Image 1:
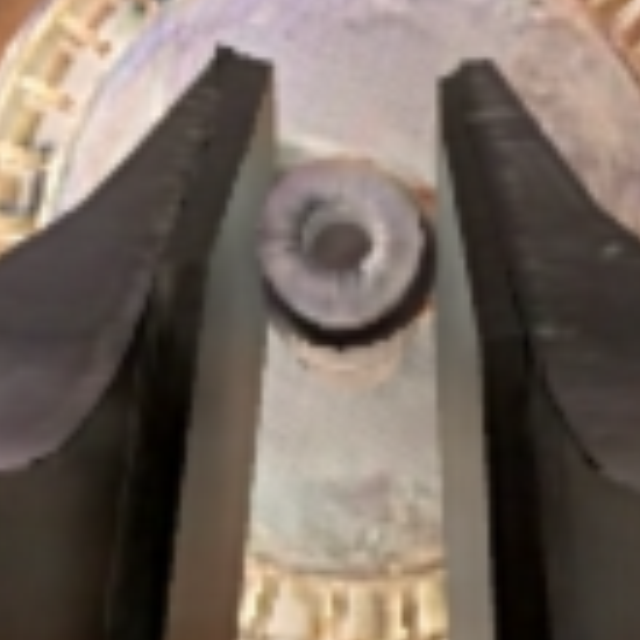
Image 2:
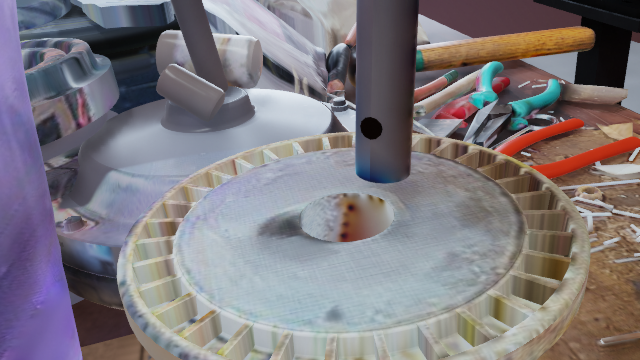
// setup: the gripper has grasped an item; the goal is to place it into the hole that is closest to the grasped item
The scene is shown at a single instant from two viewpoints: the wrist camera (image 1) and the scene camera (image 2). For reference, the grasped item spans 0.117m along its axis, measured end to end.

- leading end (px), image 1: (351, 340)
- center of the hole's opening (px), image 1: (362, 250)
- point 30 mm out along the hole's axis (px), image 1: (343, 221)
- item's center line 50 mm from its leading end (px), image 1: (348, 310)
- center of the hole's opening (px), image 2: (346, 215)
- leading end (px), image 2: (382, 172)
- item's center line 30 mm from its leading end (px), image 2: (386, 54)
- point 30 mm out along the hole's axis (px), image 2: (338, 116)
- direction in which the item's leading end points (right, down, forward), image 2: [0.02, 0.91, 0.41]
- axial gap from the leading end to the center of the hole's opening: 18.0 mm
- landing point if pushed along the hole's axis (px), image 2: (385, 233)
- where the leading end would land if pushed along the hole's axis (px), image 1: (362, 349)

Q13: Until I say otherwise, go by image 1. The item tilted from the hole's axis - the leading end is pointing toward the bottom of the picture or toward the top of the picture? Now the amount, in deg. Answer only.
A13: up, 1°

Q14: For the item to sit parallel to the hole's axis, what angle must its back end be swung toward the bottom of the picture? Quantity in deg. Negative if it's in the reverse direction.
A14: -1

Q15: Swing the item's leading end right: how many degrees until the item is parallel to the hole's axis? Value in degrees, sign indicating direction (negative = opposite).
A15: 5

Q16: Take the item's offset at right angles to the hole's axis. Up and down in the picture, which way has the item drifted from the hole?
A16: Down

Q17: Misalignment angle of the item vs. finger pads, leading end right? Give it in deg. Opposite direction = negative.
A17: 1

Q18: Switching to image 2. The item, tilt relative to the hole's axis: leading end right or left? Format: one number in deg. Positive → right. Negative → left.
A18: -4

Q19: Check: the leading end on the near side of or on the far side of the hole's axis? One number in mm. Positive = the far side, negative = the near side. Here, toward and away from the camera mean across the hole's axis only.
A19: -10.2

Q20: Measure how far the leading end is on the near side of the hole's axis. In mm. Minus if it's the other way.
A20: 10.2
